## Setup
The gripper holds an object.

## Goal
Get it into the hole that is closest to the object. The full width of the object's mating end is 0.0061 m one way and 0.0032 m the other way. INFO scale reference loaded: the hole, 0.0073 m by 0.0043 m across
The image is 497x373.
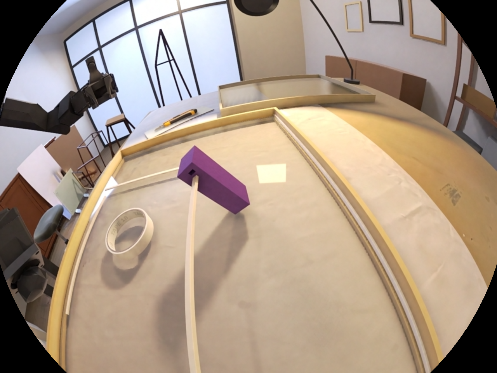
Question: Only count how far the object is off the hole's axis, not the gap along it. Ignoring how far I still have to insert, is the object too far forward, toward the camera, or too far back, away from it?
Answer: It's too far back.

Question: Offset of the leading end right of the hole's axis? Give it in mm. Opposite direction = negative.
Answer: 4

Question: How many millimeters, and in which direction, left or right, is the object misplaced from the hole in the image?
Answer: 4 mm, right

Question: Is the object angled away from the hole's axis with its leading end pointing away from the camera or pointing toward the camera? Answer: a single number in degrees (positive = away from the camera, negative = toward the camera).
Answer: 0

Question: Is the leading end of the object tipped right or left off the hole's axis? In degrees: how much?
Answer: right, 1 degree

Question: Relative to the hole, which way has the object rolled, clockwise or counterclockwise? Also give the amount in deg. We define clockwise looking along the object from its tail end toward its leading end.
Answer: Hard to tell from this view: somewhere between 14 degrees clockwise and 34 degrees counterclockwise. A closer look or another angle would help.

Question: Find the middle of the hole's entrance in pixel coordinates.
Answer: [191, 172]

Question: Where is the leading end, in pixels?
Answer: [195, 177]

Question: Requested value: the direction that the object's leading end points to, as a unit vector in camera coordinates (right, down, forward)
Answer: [-0.16, -0.66, 0.74]

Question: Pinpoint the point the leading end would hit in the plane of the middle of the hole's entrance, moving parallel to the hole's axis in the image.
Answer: [195, 176]

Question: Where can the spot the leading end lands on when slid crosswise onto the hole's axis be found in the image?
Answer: [191, 173]

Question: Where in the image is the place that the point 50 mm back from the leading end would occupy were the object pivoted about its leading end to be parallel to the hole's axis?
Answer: [193, 215]
